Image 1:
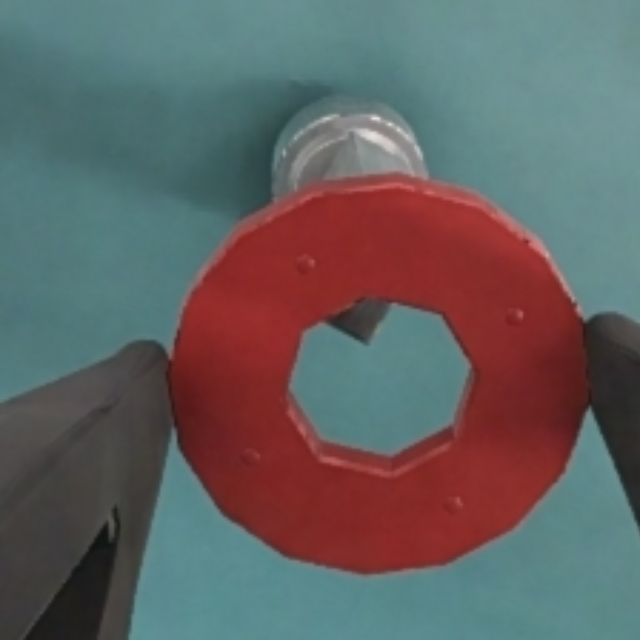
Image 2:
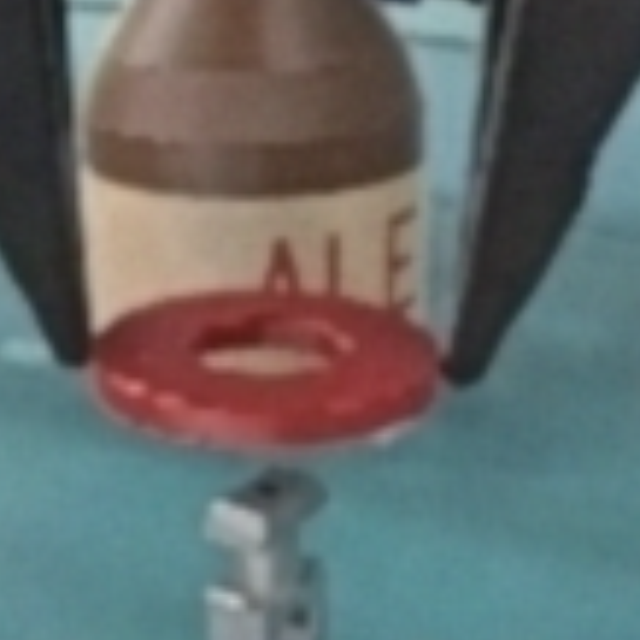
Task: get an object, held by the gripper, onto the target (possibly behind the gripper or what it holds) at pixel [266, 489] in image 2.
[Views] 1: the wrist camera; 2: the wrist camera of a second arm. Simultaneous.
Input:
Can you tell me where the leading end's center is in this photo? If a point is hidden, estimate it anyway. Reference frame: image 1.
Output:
[379, 369]
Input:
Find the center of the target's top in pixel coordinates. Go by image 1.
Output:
[368, 280]
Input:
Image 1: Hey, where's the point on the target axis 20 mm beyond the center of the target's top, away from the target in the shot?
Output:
[380, 342]
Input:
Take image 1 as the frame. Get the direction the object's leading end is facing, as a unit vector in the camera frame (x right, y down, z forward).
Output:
[-0.05, -0.28, 0.96]
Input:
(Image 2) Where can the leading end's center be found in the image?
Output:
[266, 379]
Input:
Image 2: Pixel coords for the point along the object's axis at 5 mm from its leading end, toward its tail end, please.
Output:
[267, 341]
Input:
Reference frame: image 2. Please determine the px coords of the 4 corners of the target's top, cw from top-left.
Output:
[209, 502], [272, 461], [322, 476], [260, 519]
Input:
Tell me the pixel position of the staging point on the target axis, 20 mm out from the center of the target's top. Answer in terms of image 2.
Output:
[264, 339]
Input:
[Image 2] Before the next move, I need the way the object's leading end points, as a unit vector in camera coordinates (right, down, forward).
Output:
[-0.02, 0.86, 0.51]
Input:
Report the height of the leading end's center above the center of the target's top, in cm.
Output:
1.23 cm
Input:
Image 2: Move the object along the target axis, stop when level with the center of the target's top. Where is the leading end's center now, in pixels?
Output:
[267, 467]
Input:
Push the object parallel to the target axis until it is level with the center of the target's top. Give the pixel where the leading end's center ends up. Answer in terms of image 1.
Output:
[372, 329]
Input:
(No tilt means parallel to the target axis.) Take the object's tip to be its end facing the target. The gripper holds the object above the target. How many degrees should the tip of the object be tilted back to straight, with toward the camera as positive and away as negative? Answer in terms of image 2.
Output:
-2°
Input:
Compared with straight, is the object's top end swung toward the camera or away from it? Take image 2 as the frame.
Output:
The top end is swung away from the camera.
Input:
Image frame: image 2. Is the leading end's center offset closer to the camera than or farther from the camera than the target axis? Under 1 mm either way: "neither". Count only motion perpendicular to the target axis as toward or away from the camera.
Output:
Farther
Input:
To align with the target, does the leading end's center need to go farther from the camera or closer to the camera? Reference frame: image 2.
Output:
Closer
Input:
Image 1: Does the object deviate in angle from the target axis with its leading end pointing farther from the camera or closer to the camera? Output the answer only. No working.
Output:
Closer
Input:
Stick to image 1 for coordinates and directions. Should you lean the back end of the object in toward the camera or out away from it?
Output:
toward
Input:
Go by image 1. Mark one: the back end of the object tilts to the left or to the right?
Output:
left
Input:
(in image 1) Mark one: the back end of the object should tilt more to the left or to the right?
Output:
right
